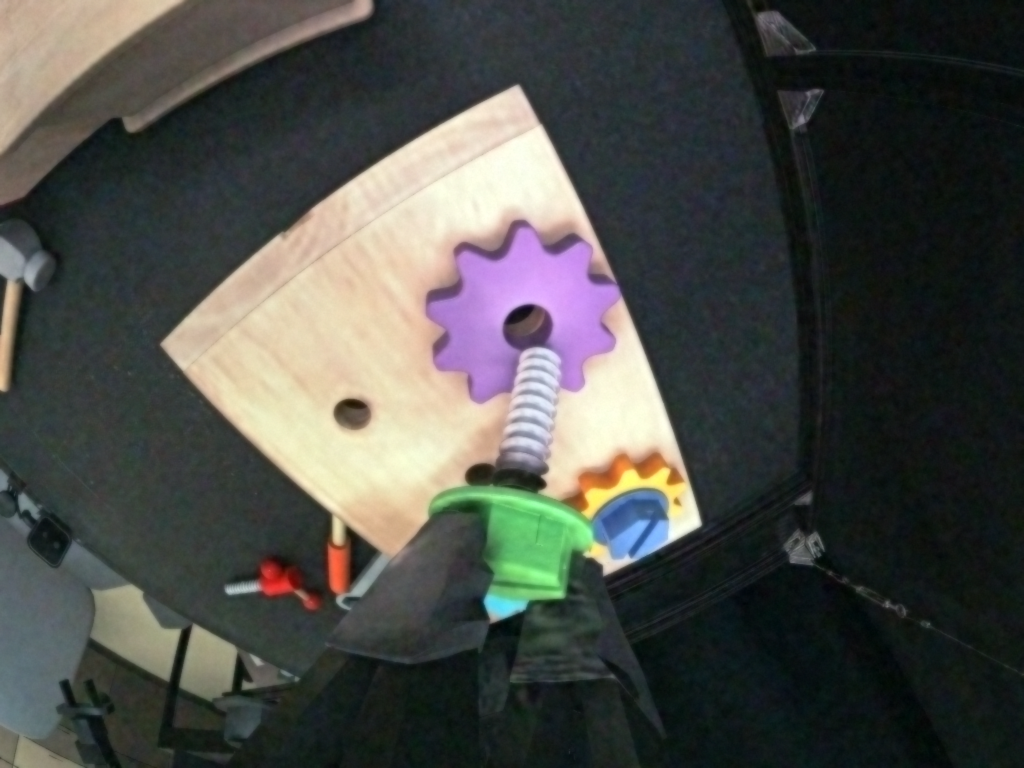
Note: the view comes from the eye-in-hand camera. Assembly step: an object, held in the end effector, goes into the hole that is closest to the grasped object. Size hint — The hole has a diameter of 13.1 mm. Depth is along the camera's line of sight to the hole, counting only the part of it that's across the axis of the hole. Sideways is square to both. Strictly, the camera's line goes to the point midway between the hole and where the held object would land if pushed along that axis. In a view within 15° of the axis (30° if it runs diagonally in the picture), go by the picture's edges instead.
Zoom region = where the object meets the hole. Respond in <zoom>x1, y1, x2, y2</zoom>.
<zoom>470, 270, 720, 520</zoom>
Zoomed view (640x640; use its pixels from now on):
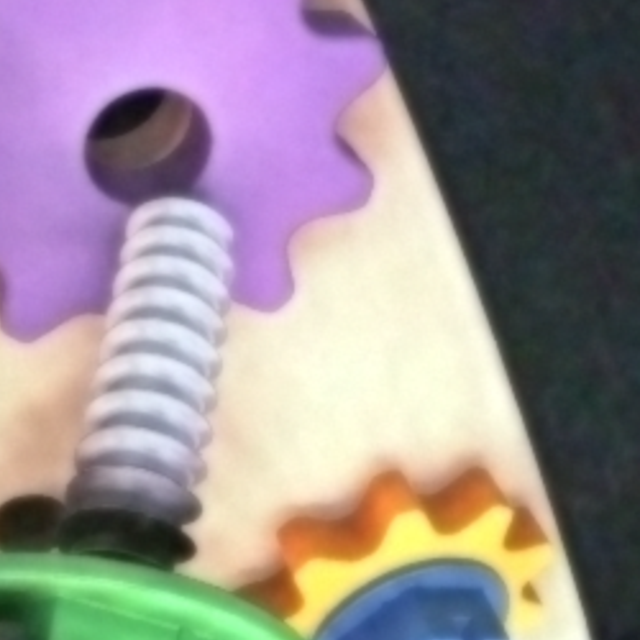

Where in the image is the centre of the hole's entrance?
(149, 148)

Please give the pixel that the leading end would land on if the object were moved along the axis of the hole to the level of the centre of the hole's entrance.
(171, 214)

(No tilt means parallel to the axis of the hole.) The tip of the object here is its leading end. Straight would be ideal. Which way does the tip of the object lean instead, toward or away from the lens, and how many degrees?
Toward the lens, 7°

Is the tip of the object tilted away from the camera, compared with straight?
No

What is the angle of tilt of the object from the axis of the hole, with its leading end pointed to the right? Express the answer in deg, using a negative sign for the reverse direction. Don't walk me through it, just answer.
25

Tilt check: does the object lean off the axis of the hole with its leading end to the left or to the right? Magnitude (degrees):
right, 25°

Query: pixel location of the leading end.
(180, 231)

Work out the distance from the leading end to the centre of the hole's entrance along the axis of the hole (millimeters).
3.7 mm

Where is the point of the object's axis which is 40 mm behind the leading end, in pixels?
(115, 577)

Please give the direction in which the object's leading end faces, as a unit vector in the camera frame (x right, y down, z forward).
[0.17, -0.74, 0.65]

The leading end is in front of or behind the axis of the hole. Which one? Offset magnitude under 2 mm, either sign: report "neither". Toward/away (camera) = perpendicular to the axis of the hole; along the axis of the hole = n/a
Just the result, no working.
behind

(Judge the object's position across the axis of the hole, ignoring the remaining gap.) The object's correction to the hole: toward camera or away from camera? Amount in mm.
Toward camera, 8.4 mm.
